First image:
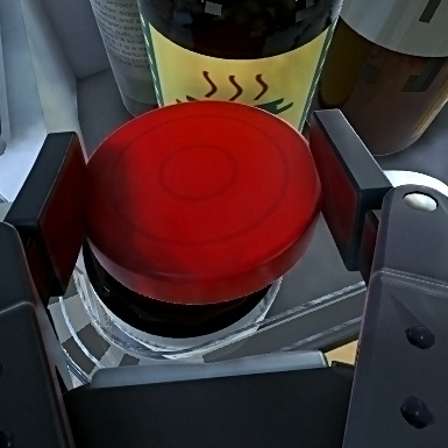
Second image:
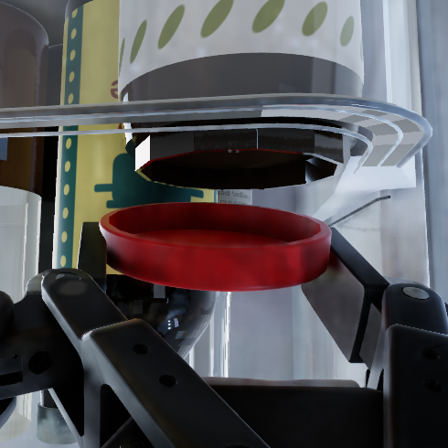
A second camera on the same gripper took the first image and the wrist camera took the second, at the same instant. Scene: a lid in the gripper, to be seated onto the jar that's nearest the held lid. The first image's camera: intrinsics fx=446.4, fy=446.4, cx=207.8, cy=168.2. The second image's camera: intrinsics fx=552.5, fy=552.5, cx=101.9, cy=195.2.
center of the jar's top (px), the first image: (181,223)
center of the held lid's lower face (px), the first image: (201,198)
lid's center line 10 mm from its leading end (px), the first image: (198,173)
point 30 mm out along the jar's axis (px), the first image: (173,180)
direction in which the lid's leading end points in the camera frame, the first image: [0.08, 0.70, 0.71]
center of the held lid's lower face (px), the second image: (210,220)
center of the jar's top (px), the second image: (235,174)
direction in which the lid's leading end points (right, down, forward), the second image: [0.00, -0.99, -0.16]
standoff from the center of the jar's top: 13.5 mm
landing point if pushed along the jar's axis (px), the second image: (211,174)
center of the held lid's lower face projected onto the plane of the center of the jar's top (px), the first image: (202,216)
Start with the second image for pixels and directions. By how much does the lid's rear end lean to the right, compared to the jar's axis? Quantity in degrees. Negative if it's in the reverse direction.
-1.5
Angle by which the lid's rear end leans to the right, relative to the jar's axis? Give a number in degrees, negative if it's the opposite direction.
-1.5
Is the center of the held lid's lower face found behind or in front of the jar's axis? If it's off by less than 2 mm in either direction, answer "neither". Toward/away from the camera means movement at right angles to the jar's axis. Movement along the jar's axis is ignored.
neither
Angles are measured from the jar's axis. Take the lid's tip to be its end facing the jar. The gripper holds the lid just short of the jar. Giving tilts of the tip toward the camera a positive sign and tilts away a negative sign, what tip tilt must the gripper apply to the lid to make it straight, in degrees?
-18.5°
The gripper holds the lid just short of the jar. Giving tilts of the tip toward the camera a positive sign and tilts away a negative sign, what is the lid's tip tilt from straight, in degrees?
+18.5°
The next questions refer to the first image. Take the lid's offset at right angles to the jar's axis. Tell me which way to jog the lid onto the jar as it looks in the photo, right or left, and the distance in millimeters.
Left, 6.7 millimeters
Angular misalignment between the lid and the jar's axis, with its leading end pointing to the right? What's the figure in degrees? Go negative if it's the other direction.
1.6
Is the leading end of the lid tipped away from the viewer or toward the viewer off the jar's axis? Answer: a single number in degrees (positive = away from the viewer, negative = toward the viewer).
-18.4
